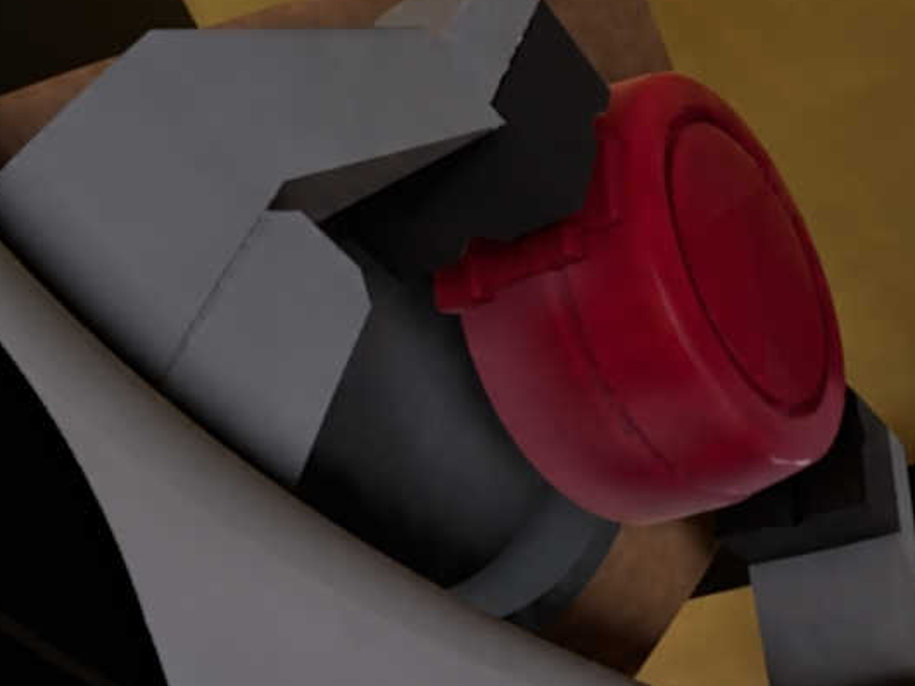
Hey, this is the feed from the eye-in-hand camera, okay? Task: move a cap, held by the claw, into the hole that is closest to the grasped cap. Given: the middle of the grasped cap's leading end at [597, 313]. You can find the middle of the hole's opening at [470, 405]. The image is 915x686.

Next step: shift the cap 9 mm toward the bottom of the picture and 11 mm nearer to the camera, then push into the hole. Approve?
No. Tilt the cap's rear end 14 degrees toward the bottom of the picture and 7 degrees nearer to the camera, pivoting on its leading end. Then make that move, and push it straight in.
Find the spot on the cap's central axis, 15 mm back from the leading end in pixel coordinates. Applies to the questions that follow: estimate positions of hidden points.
[723, 266]
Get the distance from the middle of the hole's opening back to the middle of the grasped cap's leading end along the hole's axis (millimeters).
8 mm
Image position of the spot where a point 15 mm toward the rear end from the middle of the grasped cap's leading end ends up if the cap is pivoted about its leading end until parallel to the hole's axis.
[721, 303]
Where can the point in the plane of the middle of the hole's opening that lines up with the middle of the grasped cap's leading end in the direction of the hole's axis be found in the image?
[544, 317]
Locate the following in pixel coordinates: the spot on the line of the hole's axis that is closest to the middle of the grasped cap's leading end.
[523, 409]
